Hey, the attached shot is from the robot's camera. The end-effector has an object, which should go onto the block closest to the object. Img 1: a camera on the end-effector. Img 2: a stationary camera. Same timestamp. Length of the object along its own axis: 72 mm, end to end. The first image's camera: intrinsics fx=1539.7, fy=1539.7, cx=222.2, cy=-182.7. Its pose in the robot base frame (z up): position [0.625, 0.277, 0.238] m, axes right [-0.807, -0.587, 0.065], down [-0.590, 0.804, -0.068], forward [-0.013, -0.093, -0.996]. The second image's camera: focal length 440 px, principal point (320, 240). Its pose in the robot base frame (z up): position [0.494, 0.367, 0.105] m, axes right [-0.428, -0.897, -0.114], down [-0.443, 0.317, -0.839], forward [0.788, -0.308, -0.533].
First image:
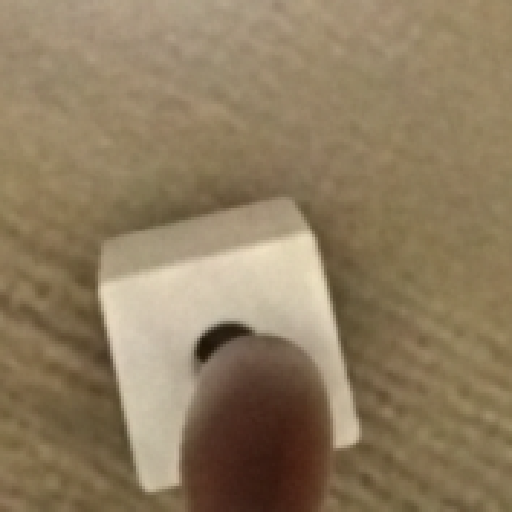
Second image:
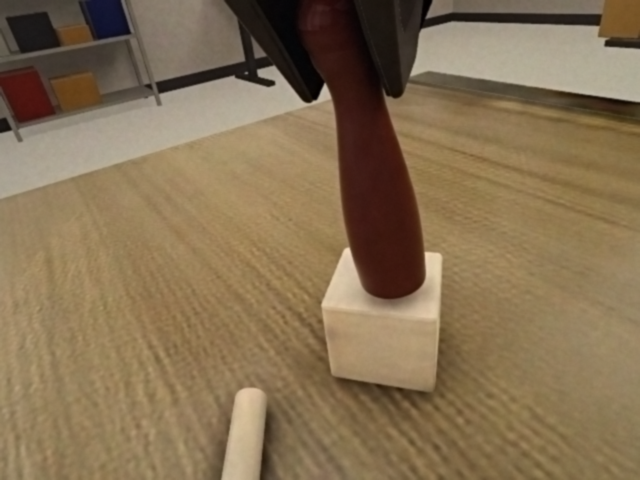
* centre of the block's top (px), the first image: (229, 363)
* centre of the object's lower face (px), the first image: (260, 397)
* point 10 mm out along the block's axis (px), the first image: (235, 386)
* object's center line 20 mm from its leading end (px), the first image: (260, 458)
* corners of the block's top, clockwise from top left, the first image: (96, 282), (315, 229), (363, 445), (142, 500)
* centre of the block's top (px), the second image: (384, 277)
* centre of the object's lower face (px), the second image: (392, 278)
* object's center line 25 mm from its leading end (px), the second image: (379, 196)
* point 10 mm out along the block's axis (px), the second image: (383, 247)
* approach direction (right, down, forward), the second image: [0.11, 0.84, 0.53]
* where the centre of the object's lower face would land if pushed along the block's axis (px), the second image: (393, 287)
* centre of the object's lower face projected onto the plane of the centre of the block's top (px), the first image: (258, 390)
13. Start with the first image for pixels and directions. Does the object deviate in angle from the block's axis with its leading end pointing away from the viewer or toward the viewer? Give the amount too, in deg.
toward, 2 deg
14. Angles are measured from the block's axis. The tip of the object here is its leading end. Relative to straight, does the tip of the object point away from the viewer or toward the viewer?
toward
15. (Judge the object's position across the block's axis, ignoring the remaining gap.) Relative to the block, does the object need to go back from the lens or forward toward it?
Forward toward the lens, 4.4 mm.
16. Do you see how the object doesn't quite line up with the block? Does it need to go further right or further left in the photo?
It needs to go further left.
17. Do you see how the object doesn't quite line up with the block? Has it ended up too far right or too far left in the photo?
It's ended up too far right.
